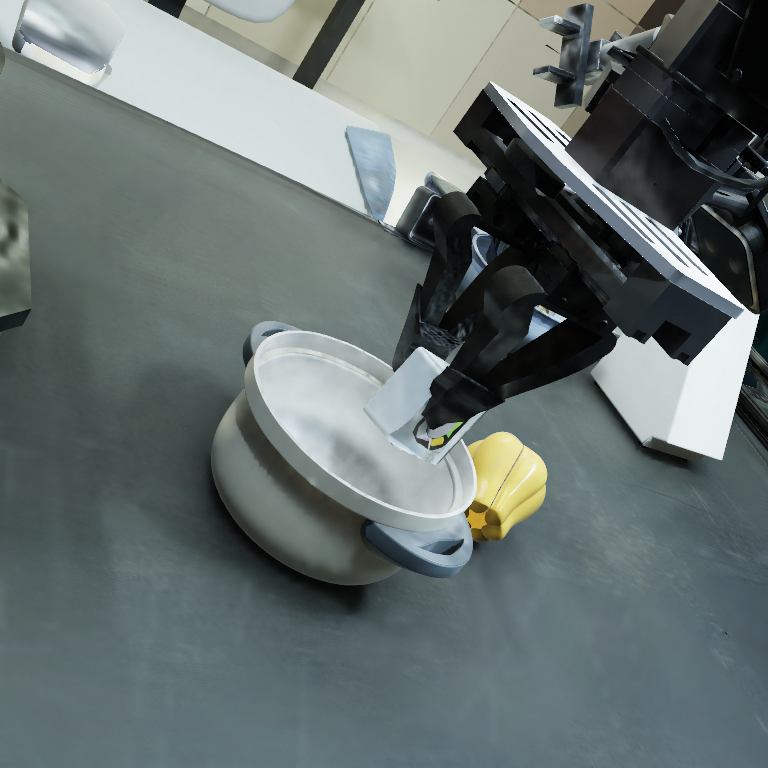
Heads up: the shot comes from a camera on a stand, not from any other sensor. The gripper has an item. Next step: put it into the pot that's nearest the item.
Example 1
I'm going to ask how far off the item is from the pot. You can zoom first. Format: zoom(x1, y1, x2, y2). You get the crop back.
zoom(180, 170, 630, 620)
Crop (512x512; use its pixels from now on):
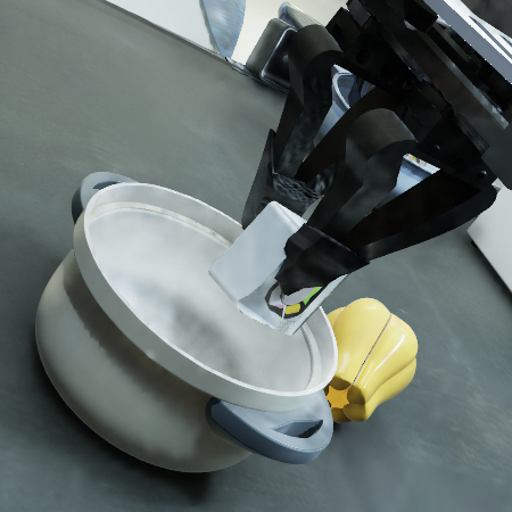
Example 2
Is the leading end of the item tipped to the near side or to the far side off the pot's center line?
Near side
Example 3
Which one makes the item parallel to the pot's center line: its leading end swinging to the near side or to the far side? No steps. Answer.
Far side
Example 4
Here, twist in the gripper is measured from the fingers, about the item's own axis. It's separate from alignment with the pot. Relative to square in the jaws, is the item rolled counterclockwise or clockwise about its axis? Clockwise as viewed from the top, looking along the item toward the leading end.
Counterclockwise
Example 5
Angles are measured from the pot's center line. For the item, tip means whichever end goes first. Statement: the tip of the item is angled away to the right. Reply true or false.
false
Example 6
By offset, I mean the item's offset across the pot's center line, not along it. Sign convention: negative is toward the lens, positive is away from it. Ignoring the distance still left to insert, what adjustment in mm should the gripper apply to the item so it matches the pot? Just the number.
14.2
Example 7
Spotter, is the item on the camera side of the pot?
Yes
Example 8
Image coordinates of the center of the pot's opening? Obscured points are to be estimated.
(216, 282)
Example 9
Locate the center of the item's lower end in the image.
(249, 305)
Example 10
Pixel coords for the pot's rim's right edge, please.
(331, 371)
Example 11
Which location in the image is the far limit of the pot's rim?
(254, 236)
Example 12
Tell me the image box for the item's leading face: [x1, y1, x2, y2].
[206, 273, 291, 336]
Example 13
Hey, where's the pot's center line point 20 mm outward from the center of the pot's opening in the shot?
(244, 245)
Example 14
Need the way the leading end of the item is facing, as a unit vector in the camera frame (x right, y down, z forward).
[-0.66, 0.73, 0.19]
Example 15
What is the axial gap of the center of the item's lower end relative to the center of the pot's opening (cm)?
0.83
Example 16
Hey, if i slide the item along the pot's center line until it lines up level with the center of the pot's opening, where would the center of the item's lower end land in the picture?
(237, 320)
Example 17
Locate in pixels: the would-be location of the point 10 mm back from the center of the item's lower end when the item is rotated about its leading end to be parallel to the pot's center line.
(264, 286)
